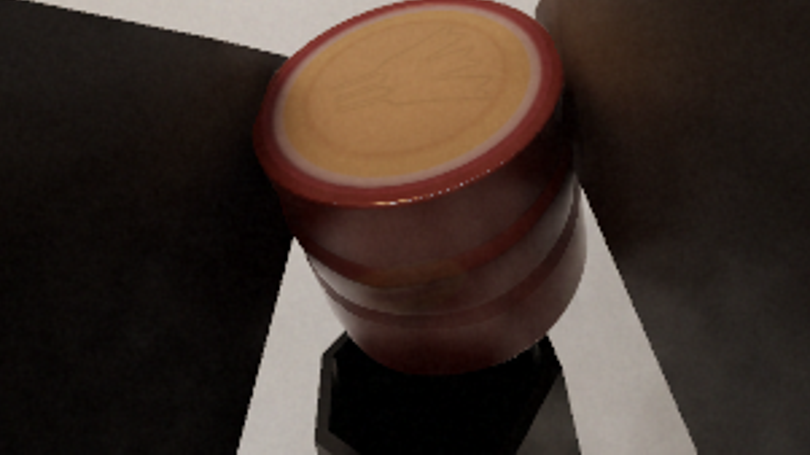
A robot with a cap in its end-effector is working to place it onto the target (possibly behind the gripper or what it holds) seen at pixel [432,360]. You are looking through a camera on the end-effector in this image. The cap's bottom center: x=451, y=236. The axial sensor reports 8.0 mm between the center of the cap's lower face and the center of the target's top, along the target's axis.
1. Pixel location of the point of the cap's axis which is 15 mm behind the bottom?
x=423, y=144
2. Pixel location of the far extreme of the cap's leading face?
x=423, y=146
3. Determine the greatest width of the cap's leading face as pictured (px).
267
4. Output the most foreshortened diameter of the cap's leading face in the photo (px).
238
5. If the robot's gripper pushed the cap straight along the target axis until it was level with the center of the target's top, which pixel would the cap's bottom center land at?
x=465, y=295
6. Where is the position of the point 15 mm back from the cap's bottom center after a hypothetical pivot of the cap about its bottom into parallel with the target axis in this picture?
x=423, y=120
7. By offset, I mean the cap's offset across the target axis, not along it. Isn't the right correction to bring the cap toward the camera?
Yes
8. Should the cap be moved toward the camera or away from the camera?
toward the camera
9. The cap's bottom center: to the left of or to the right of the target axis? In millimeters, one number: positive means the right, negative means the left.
5.3
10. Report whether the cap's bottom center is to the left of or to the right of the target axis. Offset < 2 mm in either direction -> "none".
right
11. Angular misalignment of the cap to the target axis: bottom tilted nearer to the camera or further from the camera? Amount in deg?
18° further
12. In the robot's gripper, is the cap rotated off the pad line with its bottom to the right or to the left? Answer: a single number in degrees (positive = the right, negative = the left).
1
